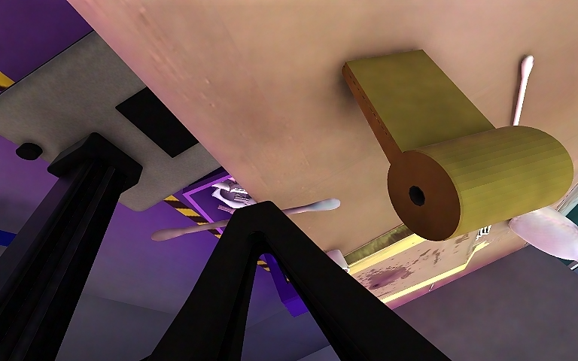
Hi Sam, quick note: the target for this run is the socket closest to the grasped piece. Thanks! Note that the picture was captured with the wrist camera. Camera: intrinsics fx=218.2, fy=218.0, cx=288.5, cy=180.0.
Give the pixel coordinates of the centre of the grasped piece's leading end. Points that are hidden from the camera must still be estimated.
(340, 202)
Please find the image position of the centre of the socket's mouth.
(416, 195)
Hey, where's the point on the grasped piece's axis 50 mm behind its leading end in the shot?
(210, 225)
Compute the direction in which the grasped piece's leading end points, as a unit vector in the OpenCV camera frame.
[0.98, -0.18, -0.01]
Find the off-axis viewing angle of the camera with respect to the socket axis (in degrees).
52°
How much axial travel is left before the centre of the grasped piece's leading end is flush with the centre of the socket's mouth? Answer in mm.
15.1 mm
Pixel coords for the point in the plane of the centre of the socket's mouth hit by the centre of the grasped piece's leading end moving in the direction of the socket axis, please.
(376, 192)
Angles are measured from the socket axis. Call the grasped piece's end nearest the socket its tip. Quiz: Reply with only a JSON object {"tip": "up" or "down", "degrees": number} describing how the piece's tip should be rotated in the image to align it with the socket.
{"tip": "up", "degrees": 5}
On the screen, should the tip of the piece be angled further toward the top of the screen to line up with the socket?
Yes
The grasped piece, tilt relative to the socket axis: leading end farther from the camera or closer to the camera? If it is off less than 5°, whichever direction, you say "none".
closer
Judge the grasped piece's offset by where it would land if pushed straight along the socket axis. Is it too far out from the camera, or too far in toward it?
Too far out from the camera, 20.4 mm.
